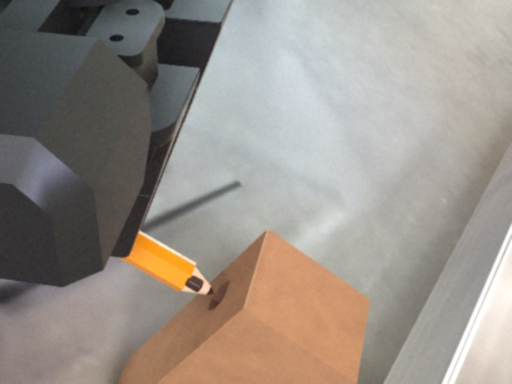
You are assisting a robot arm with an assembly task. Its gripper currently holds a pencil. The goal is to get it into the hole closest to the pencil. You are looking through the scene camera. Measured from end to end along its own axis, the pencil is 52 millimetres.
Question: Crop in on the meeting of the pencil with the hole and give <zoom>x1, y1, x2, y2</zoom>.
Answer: <zoom>80, 180, 240, 340</zoom>
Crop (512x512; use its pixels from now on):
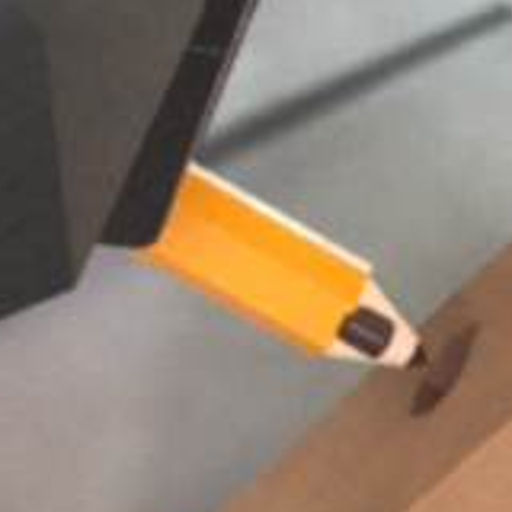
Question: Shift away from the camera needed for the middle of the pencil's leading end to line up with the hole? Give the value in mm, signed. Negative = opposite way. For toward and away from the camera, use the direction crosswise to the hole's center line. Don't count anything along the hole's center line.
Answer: 0.1
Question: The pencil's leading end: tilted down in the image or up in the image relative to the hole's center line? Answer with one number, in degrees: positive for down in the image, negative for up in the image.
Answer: -4
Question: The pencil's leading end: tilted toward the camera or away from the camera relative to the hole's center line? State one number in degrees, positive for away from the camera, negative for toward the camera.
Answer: -3
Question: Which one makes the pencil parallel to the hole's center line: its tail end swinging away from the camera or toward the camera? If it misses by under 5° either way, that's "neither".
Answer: neither
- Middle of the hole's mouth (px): [444, 370]
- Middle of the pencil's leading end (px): [431, 365]
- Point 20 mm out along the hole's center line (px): [273, 257]
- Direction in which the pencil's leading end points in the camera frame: [0.84, 0.50, 0.20]
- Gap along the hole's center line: 1.4 mm
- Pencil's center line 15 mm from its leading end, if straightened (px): [303, 280]
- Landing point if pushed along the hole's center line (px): [443, 372]
